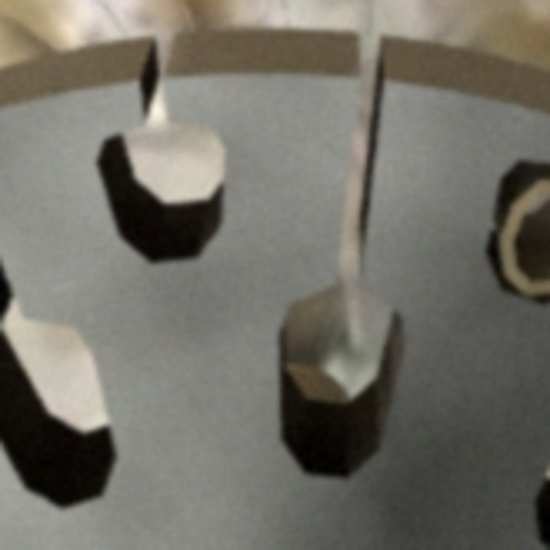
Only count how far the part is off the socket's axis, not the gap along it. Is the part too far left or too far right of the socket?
right
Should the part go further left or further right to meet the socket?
left
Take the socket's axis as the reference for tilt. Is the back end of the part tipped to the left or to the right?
right
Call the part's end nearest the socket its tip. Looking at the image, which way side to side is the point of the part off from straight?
Left
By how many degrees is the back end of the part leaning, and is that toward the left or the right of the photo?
3.6°, toward the right.
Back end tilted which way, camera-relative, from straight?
Toward the camera.
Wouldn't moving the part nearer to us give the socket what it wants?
Yes
